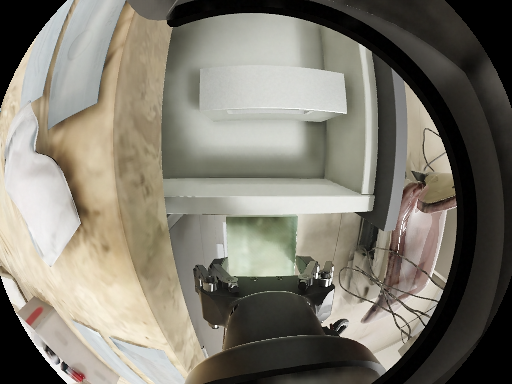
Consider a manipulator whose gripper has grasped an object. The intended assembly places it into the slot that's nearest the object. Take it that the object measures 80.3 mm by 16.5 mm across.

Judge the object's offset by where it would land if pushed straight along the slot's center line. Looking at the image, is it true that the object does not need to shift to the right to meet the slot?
No

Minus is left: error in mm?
-11 mm

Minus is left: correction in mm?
11 mm

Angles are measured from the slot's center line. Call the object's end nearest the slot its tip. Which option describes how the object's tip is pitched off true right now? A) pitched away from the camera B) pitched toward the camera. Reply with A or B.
A

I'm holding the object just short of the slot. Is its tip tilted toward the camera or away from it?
Away from the camera.
